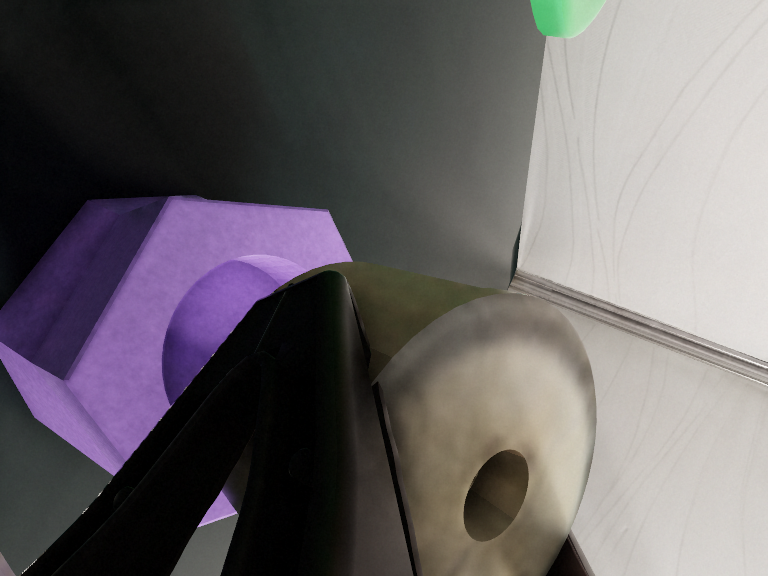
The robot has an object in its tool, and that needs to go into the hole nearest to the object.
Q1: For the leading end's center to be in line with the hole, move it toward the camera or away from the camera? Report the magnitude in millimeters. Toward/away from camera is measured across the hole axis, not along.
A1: away, 8 mm
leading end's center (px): [344, 398]
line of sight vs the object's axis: 39°
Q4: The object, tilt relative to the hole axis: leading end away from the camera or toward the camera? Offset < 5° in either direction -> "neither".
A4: neither
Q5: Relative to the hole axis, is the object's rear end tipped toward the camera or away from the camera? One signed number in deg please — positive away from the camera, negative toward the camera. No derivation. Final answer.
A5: -2
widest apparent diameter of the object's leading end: 288 px
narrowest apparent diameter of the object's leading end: 220 px
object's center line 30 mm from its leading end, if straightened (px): [478, 431]
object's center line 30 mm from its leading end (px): [462, 473]
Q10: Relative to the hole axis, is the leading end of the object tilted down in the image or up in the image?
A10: up
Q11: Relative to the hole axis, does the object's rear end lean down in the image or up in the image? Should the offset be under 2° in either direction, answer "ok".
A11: down
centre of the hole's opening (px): [263, 354]
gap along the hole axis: 45 mm
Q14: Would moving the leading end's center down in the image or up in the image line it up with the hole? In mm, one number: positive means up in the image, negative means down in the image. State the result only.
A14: 6
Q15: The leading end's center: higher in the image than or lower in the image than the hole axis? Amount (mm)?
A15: lower, 6 mm
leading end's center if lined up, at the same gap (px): [380, 373]
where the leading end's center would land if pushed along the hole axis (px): [230, 371]
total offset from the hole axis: 10 mm
